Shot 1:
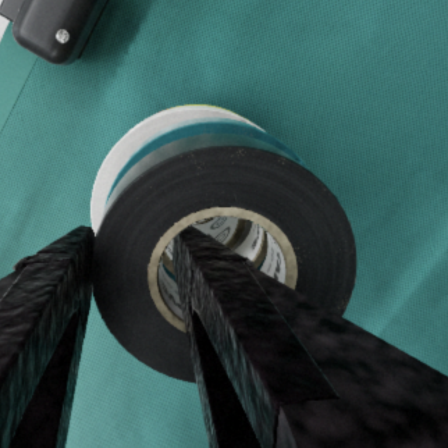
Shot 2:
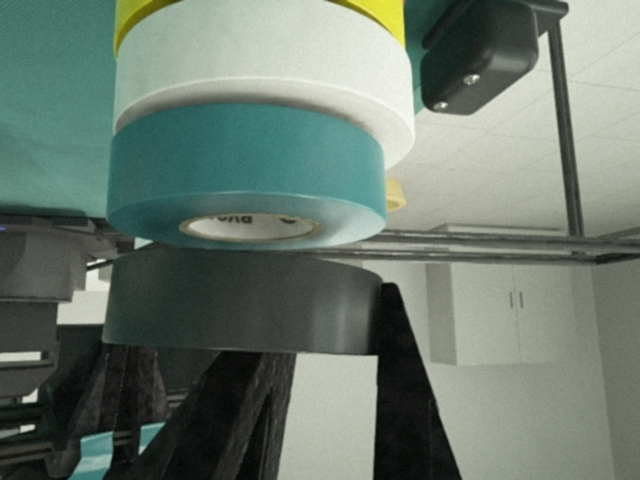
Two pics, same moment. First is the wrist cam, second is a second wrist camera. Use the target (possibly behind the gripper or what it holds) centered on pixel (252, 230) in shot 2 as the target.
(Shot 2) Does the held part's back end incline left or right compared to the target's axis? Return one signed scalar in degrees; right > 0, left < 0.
-4
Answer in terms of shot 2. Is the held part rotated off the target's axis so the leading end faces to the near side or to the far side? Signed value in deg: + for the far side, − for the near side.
2
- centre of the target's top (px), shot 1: (211, 233)
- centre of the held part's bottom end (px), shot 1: (212, 246)
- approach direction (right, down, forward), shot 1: [0.10, -0.24, 0.96]
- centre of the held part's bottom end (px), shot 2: (253, 274)
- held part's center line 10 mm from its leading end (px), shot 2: (250, 313)
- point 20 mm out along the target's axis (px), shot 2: (251, 306)
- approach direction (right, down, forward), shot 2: [-0.01, -0.98, 0.18]
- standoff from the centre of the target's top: 11.6 mm
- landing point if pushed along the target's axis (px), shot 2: (253, 230)
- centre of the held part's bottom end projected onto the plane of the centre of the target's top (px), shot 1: (209, 233)
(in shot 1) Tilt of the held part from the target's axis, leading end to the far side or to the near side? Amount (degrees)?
4° to the near side
